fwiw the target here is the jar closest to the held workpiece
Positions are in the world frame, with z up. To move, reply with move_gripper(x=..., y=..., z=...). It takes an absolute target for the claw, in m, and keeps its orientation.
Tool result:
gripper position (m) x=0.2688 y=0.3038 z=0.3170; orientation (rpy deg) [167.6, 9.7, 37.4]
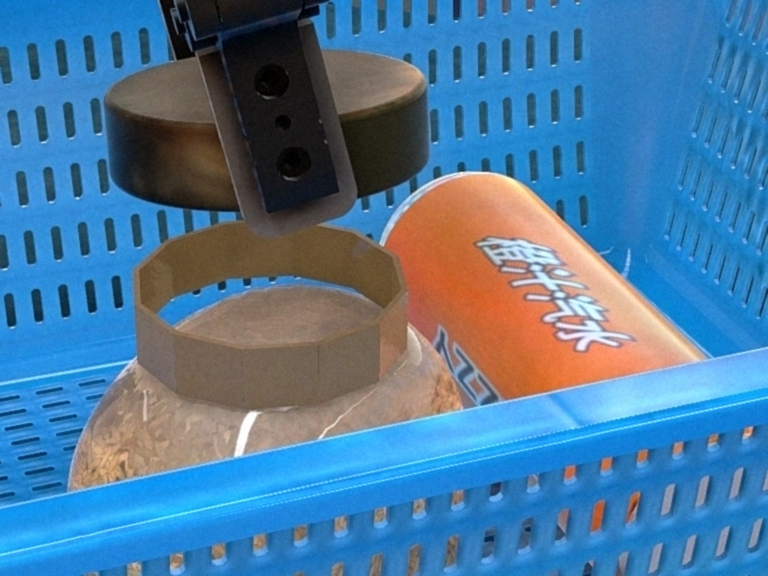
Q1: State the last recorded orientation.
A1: [167.6, 9.7, 37.4]
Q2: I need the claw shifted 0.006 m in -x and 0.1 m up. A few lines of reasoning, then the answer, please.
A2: Now at x=0.2688 y=0.3038 z=0.3170
Move by x=-0.0060 y=0.0000 z=0.1000
x: 0.2688 - 0.0060 = 0.2628
y: 0.3038 + 0.0000 = 0.3038
z: 0.3170 + 0.1000 = 0.4170
=> move_gripper(x=0.2628, y=0.3038, z=0.4170)
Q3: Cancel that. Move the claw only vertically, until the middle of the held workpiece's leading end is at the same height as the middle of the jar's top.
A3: move_gripper(x=0.2688, y=0.3038, z=0.2902)
